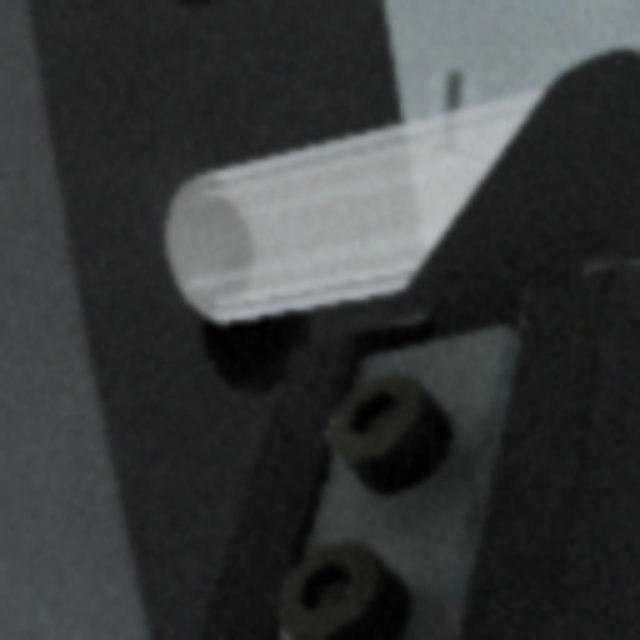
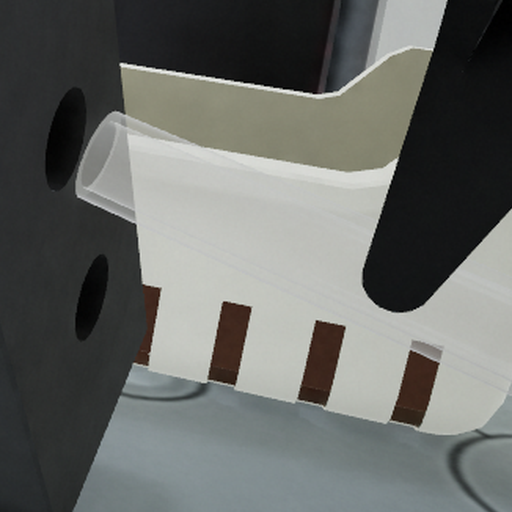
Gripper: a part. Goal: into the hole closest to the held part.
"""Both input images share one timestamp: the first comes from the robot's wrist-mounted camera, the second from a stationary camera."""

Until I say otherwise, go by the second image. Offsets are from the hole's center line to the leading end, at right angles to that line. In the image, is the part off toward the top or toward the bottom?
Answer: Bottom
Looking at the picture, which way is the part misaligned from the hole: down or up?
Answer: Down
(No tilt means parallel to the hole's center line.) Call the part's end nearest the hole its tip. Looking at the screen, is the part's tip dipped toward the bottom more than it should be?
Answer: No
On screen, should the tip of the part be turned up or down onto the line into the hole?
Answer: down
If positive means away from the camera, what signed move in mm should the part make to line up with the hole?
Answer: -9.4 mm
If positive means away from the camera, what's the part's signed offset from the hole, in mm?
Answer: +9.4 mm
